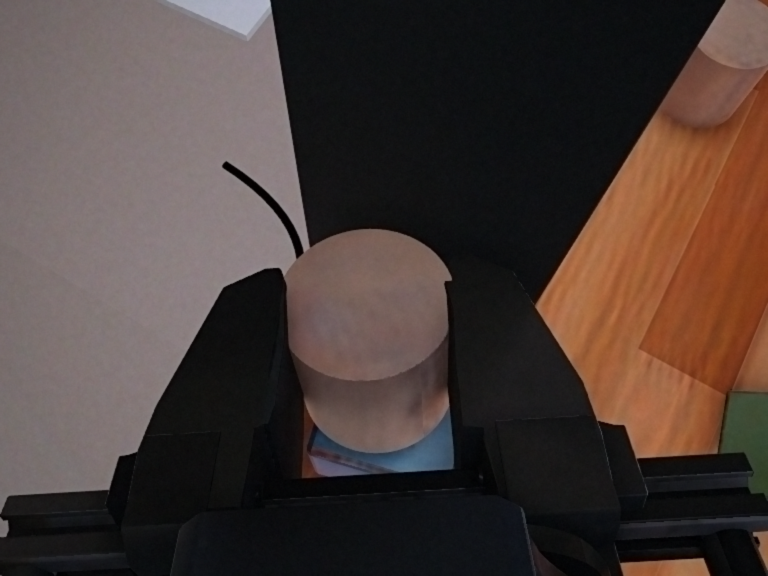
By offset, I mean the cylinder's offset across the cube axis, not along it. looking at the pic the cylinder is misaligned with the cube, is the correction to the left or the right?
to the right
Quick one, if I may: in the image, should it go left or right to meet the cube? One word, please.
right
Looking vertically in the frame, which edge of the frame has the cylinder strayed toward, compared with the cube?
The top edge
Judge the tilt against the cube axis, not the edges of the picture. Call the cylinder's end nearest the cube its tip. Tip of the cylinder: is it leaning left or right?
Right.
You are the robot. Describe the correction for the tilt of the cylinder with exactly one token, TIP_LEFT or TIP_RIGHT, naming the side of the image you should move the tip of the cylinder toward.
TIP_LEFT
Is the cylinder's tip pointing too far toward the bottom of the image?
Yes
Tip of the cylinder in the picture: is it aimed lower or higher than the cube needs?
lower
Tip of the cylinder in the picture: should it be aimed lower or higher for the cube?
higher
